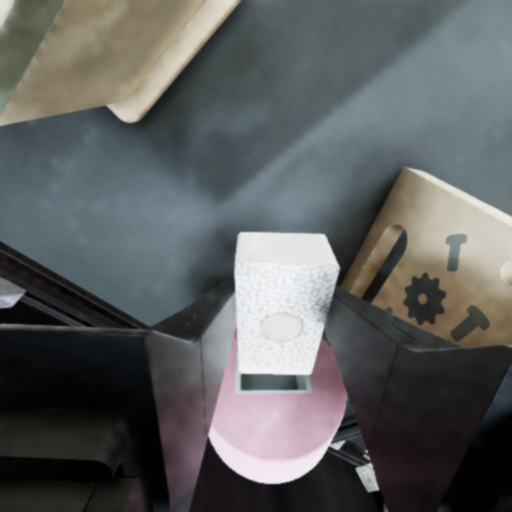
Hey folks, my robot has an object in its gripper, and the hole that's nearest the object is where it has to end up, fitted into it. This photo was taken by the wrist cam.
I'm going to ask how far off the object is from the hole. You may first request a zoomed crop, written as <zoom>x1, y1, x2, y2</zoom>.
<zoom>130, 170, 390, 430</zoom>
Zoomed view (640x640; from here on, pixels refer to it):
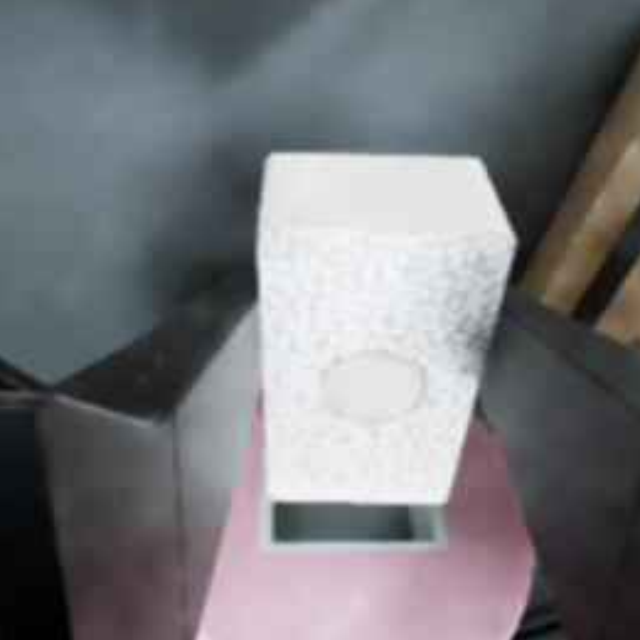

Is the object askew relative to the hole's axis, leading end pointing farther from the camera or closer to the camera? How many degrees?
0.1 degrees closer

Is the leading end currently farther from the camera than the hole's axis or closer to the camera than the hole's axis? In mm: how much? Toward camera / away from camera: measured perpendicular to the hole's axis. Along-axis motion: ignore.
2.3 mm closer

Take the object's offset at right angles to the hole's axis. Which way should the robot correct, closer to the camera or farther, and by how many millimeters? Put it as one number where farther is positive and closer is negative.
+2.3 mm

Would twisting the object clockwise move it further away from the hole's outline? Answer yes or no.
Yes

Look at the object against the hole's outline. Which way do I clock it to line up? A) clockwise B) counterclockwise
B

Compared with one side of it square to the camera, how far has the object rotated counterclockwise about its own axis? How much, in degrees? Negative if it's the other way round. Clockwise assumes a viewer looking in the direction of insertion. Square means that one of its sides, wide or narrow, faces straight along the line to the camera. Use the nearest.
7.9

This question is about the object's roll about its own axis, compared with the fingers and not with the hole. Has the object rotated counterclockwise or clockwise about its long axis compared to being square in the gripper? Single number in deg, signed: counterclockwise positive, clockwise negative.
0.7

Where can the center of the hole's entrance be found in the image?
x=349, y=495

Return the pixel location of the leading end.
x=354, y=457

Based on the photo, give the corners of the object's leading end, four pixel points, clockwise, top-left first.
x=273, y=413, x=430, y=417, x=445, y=506, x=267, y=501

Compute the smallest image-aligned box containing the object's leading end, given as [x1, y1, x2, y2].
[267, 413, 445, 506]

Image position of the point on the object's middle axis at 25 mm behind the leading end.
x=362, y=382

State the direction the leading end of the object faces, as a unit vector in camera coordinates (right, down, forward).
[-0.02, 0.81, 0.58]

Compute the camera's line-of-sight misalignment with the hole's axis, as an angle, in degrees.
29.6

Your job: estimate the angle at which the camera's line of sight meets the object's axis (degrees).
32.8

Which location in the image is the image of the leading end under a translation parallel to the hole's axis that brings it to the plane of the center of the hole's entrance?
x=348, y=505
